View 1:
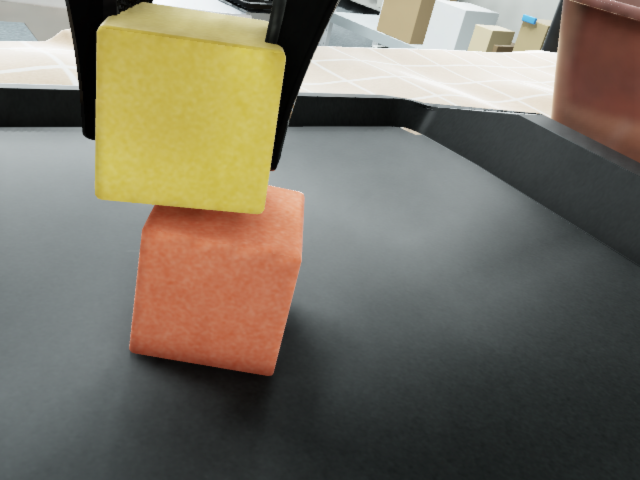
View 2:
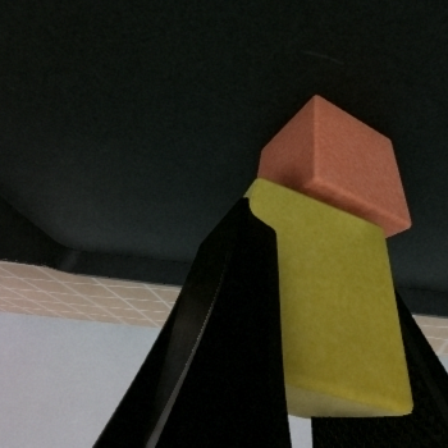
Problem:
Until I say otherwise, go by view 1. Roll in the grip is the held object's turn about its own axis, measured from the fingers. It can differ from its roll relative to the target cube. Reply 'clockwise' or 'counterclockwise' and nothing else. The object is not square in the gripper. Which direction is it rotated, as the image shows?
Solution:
counterclockwise
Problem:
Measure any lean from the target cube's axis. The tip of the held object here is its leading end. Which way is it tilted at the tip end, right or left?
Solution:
right
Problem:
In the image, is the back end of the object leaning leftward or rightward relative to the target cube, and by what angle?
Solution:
Leftward, 2.5°
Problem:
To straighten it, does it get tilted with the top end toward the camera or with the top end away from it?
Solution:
Top toward
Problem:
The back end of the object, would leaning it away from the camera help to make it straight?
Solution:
No
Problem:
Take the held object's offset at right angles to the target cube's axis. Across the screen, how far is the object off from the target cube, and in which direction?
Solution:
11.7 mm to the left
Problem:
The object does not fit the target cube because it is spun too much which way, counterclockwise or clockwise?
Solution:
counterclockwise
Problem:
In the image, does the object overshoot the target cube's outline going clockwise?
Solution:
No.
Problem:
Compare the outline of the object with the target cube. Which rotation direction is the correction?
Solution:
Clockwise
